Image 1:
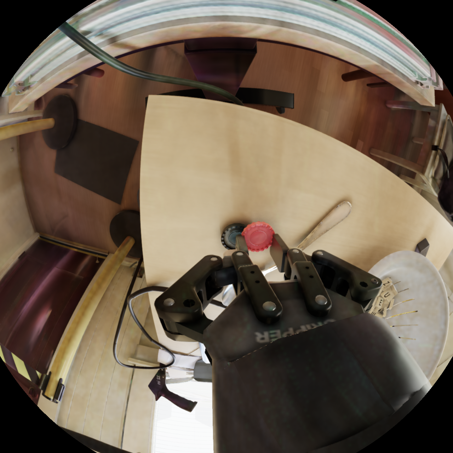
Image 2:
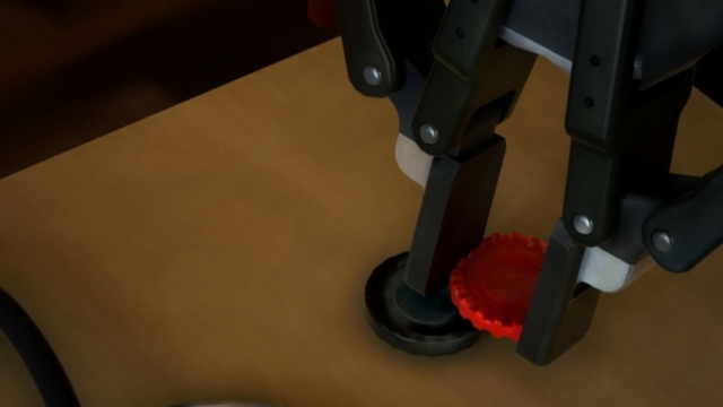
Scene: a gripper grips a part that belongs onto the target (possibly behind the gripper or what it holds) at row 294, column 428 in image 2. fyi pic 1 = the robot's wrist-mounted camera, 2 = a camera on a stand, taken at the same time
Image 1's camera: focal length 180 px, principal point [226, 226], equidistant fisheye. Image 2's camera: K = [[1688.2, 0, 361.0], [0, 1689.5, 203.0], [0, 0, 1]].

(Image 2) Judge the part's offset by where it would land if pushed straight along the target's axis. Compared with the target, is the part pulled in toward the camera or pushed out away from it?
Pulled in
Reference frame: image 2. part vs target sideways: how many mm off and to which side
21 mm, right
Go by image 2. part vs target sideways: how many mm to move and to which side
21 mm, left
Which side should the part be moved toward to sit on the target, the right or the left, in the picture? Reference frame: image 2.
left
